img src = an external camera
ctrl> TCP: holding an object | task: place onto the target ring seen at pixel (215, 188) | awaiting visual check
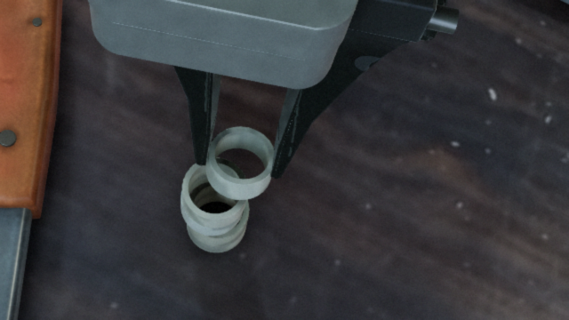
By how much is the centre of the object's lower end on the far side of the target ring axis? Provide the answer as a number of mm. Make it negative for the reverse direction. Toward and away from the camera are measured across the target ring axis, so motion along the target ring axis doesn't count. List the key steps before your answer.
Bottom at [238, 171], target ring at [215, 188]
Gap along the axis ≈ 2.6 mm
Pushed straight on, it lands at [238, 173]
Its miss has a component of 17.4 px away from the camera
Scale that way ≈ 2.94 px/mm
Offset = 17.4 / 2.94 = 5.9 mm
=> 5.9
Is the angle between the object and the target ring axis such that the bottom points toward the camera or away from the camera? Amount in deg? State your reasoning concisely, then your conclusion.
Bottom at [238, 171]
10 mm back along its center line: [242, 155]
If it were straight, that would be at [240, 160]
The difference has a component of 5.1 px away from the camera
At about 3.0 px/mm, that's 5.1 / 3.0 = 1.7 mm
Its upper end leans asin(1.7 / 10) = 10° that way, so its bottom points toward the camera
=> Toward, 10°
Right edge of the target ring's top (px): [248, 192]
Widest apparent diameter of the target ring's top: 66 px
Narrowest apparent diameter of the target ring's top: 62 px
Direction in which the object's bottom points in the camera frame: [-0.14, 0.50, 0.86]
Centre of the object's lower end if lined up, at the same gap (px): [215, 185]
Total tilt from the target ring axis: 10°
